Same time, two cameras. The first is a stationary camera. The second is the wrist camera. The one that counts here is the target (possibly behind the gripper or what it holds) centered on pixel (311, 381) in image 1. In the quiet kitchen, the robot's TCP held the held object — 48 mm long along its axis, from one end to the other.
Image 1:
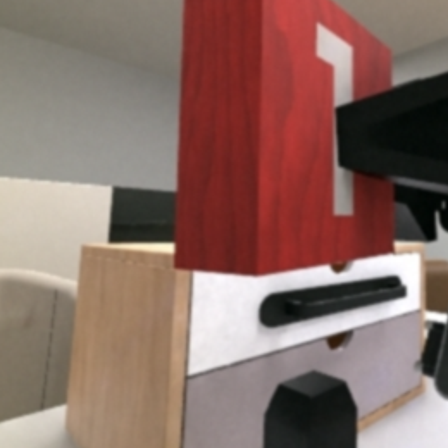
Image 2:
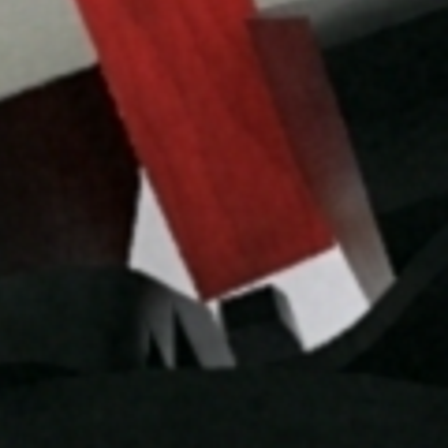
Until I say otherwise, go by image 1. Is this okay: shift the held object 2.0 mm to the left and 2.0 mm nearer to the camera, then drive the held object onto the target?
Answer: Not yet. That move goes the wrong way. Roll the held object 13 deg clockwise, as seen from its tail end. Move the held object 2.0 mm to the right and 2.0 mm nearer to the camera. Then push it straight on.

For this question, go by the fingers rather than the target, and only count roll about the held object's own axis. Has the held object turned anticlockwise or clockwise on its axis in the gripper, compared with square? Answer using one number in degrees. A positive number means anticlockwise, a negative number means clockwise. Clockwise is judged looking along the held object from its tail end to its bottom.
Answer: 12
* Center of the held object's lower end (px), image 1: (303, 260)
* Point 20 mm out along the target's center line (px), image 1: (314, 269)
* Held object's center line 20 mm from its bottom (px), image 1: (304, 157)
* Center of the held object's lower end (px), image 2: (227, 201)
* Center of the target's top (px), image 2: (249, 307)
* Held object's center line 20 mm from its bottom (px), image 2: (185, 90)
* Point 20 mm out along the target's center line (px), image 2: (212, 215)
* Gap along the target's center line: 21.6 mm
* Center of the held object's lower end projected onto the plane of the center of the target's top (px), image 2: (266, 301)
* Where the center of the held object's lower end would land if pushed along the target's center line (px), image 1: (300, 378)
